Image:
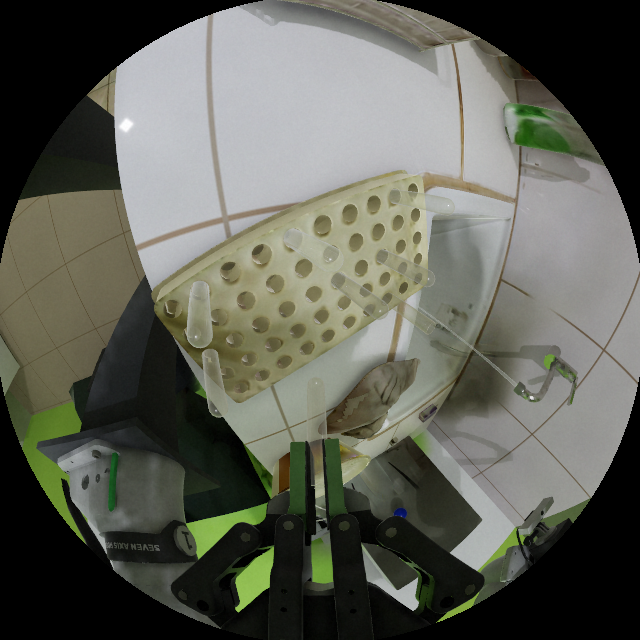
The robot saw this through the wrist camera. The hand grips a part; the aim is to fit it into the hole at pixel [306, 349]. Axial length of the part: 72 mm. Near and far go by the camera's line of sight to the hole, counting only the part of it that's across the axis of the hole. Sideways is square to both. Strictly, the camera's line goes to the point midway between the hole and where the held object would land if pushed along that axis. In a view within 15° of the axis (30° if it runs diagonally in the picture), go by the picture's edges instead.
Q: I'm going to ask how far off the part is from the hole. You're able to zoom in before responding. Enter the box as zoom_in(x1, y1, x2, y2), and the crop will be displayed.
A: zoom_in(240, 310, 380, 450)
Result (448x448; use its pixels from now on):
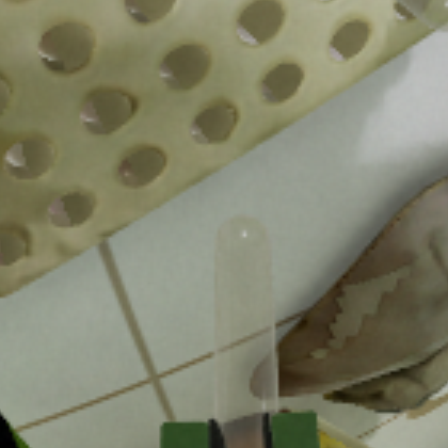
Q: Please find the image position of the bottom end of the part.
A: (242, 220)
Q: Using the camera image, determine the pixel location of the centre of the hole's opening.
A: (212, 125)
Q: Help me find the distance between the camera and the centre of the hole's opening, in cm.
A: 18.1 cm
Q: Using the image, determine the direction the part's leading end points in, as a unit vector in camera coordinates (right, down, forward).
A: [-0.03, -0.60, 0.80]
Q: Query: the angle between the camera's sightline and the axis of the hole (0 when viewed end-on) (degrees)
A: 46 degrees
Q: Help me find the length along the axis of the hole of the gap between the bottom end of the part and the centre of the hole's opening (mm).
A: 35.6 mm
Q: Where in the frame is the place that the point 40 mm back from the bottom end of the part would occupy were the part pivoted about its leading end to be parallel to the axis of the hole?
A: (341, 367)
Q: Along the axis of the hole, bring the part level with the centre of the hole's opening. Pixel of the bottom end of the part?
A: (178, 120)
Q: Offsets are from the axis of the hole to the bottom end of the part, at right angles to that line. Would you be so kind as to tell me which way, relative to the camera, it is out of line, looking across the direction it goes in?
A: Toward the camera
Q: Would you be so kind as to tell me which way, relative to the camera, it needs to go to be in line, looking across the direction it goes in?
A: Away from the camera
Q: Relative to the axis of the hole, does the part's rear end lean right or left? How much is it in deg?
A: left, 24 degrees
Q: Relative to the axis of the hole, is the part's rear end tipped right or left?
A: left
